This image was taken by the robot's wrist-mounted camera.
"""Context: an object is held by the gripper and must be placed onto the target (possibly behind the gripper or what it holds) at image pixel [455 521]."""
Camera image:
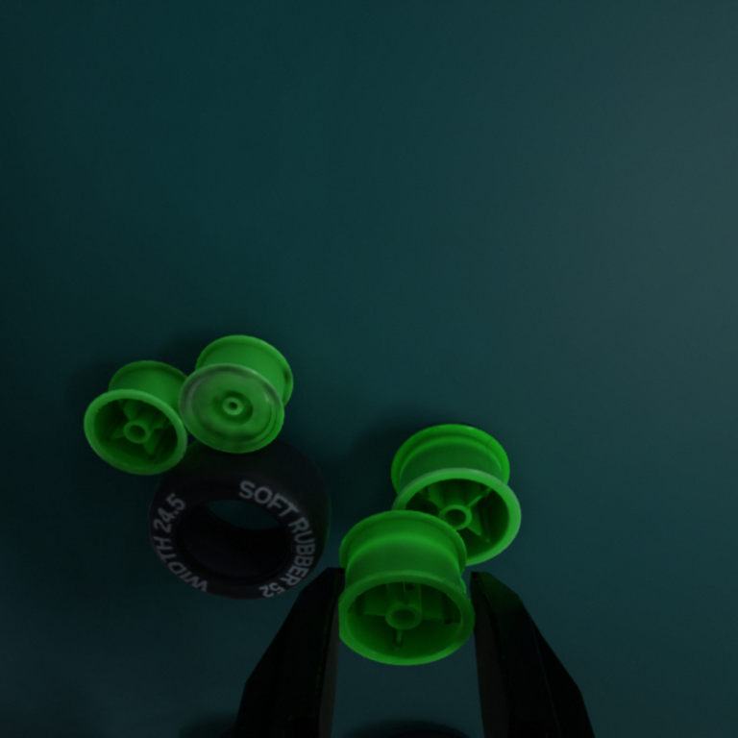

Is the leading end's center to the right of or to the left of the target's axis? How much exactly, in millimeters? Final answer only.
14.4 mm left
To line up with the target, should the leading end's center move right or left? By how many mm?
14.4 mm right
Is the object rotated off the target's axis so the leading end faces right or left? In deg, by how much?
0°
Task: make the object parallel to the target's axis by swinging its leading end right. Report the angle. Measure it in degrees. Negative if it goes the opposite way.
0
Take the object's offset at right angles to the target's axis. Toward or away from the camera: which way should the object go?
Toward the camera
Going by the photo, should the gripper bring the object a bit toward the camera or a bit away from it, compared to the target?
A bit toward the camera, 9.5 mm.
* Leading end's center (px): (402, 556)
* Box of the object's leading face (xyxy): [339, 509, 466, 598]
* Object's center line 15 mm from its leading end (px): (403, 602)
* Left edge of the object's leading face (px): (339, 558)
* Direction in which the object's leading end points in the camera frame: [0.03, -0.51, 0.86]
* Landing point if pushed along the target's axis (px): (402, 550)
